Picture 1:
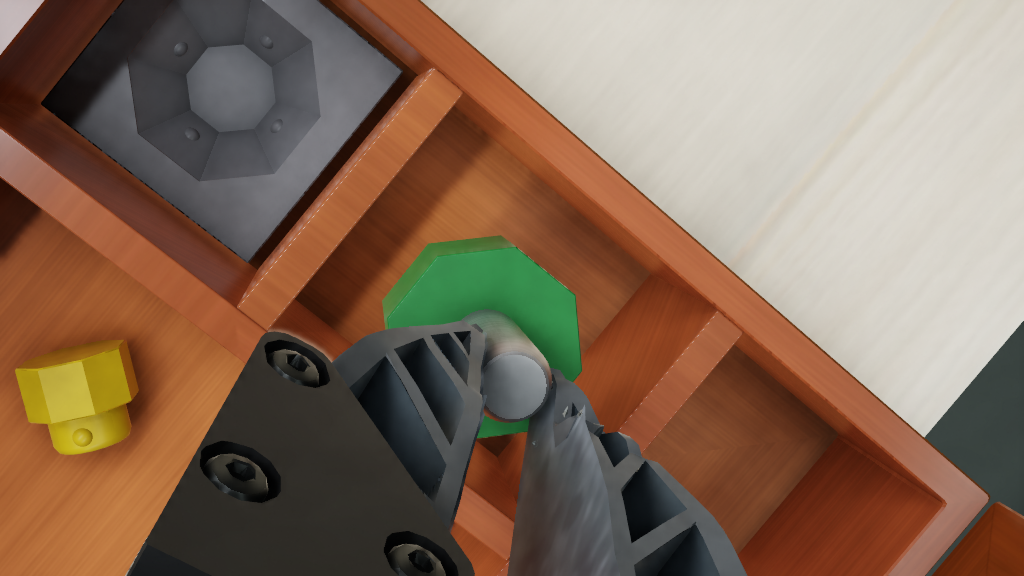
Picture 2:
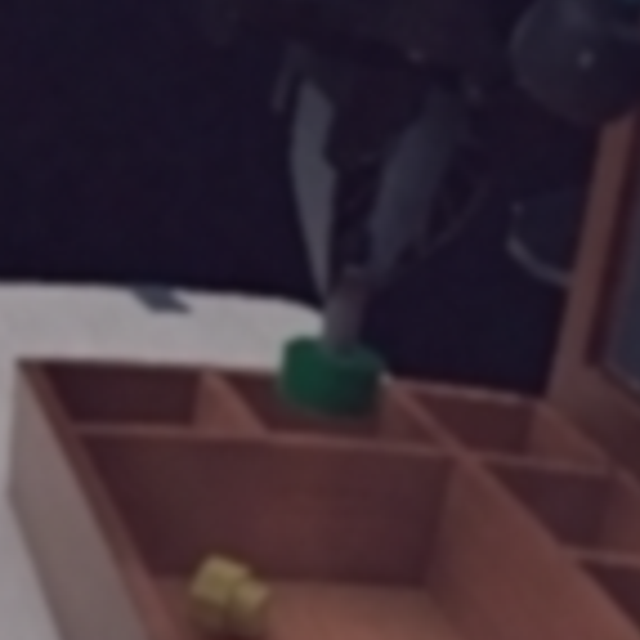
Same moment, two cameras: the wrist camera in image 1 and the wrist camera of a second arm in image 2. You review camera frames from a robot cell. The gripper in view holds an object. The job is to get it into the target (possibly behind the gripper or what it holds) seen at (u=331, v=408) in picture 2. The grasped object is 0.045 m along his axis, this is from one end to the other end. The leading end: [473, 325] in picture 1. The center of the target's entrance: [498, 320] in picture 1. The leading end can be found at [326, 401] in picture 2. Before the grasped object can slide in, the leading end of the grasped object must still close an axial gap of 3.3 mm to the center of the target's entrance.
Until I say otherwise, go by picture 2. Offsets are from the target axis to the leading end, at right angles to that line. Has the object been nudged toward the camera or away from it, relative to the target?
Toward it
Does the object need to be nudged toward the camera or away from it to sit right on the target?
Away from it
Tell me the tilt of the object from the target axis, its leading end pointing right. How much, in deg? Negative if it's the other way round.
-1
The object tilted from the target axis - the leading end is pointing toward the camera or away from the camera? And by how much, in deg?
1 degree toward
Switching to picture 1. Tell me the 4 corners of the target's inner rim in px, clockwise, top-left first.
[464, 91], [719, 309], [530, 535], [266, 331]
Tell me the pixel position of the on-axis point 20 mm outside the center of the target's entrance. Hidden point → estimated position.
[514, 342]
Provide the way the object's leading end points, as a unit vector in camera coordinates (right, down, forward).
[-0.15, -0.15, 0.98]
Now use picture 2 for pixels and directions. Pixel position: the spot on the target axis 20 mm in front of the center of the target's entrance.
[341, 350]
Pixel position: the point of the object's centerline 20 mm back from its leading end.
[337, 343]
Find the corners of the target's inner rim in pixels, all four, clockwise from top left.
[219, 373], [386, 387], [448, 448], [268, 432]
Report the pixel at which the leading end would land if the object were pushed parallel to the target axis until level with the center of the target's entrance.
[324, 410]
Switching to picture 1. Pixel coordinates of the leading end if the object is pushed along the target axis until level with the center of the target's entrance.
[471, 321]
